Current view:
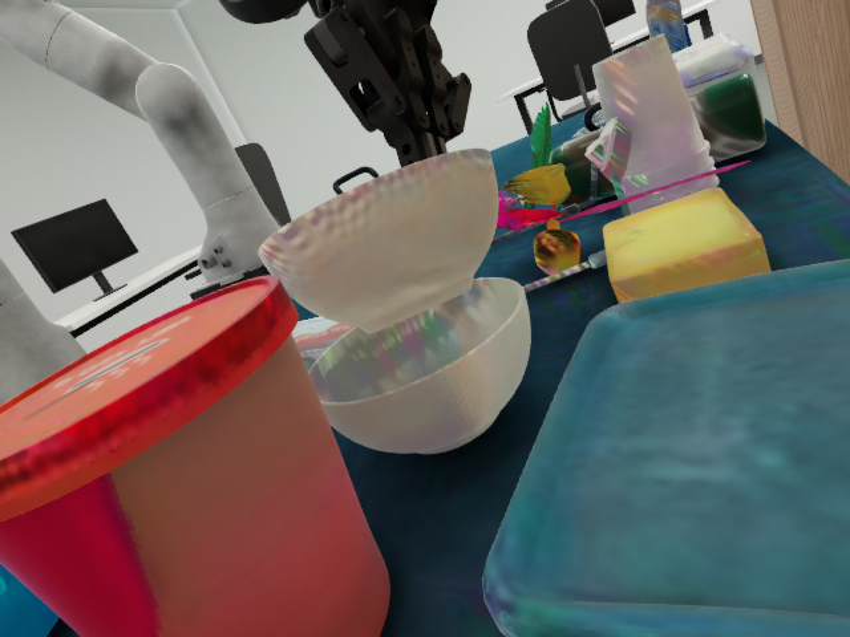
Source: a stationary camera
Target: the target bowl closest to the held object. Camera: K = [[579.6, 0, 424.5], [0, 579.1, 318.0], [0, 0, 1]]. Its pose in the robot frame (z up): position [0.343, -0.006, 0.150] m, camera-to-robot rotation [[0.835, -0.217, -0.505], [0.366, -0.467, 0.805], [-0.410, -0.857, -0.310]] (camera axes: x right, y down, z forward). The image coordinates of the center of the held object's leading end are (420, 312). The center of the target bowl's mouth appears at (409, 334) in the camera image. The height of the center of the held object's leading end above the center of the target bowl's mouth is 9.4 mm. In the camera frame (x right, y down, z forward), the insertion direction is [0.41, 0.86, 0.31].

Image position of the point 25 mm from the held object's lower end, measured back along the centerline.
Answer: (399, 266)
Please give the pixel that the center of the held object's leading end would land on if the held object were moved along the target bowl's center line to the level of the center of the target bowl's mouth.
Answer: (428, 328)
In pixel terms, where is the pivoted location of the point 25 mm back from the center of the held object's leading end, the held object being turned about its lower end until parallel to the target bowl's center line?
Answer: (399, 267)
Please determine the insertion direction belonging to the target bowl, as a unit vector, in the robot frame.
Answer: [0.00, 0.00, -1.00]
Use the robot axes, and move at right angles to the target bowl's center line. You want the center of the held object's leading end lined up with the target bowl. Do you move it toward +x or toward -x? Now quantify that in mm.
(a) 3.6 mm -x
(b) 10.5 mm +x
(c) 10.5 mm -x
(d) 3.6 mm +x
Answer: c
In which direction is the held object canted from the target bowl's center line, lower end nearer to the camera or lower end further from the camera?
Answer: Nearer
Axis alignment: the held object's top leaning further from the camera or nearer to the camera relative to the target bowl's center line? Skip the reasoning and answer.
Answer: Further
